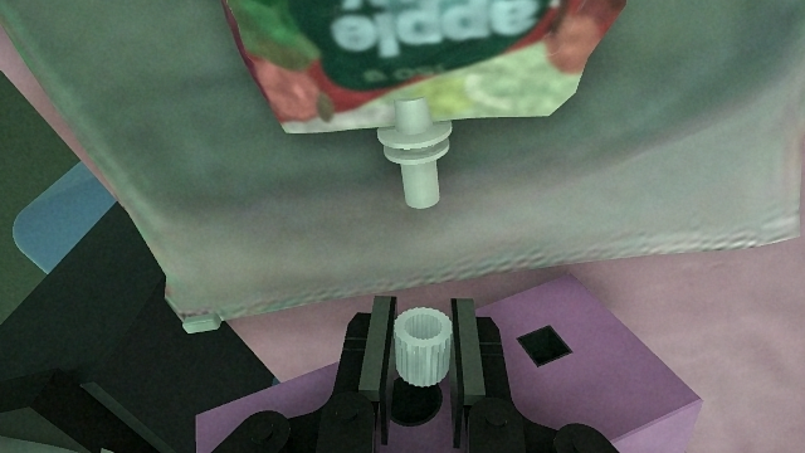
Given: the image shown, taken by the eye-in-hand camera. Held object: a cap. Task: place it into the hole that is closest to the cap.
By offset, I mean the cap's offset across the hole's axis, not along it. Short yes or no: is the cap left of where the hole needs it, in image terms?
No
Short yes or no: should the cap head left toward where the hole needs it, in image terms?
Yes
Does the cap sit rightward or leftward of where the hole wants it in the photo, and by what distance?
Rightward, 4.9 mm
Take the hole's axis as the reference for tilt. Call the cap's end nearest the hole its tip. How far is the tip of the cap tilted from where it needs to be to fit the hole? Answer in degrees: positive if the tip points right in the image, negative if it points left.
-8°
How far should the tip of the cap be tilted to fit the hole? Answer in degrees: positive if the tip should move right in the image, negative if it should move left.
+8°
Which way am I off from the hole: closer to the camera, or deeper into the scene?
Closer to the camera.
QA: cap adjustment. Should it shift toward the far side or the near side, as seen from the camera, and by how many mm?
Far side, 1.0 mm
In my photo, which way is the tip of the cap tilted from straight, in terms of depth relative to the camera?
Toward the camera
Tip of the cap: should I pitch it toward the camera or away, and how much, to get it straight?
Away, 5°
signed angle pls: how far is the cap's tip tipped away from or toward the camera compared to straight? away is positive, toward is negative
-5°
